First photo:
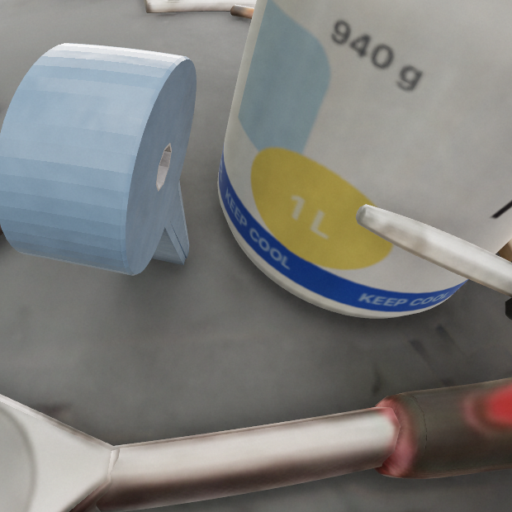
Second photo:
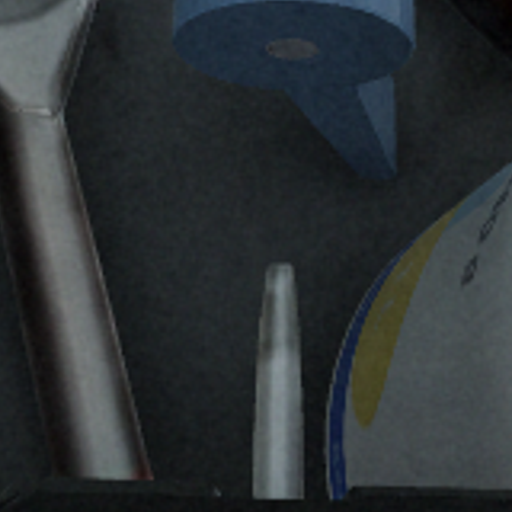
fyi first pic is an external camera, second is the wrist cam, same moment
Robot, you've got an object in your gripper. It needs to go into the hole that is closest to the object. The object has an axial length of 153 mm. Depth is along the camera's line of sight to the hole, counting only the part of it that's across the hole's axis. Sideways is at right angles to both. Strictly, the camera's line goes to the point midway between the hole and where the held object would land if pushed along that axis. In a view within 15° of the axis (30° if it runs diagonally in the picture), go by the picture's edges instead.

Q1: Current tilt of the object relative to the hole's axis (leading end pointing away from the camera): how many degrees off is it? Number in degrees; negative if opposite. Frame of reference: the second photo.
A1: -9.2
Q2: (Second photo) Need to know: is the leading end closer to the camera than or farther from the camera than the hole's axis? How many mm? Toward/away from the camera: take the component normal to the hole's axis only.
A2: 2.0 mm closer
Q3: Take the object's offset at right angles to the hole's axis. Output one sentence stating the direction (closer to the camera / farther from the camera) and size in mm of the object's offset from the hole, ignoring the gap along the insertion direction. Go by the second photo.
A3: The object is 2.0 mm closer to the camera.
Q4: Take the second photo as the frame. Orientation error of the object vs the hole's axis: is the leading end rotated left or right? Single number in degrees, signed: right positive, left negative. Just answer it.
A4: -1.1
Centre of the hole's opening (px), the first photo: [164, 167]
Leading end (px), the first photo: [359, 213]
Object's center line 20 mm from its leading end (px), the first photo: [448, 252]
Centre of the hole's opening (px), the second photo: [292, 49]
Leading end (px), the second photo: [280, 262]
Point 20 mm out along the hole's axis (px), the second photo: [288, 170]
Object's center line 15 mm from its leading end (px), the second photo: [279, 370]
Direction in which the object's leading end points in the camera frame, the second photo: [0.03, -0.96, 0.29]
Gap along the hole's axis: 34.6 mm
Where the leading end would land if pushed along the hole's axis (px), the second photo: [287, 44]
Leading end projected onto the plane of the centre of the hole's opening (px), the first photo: [162, 163]
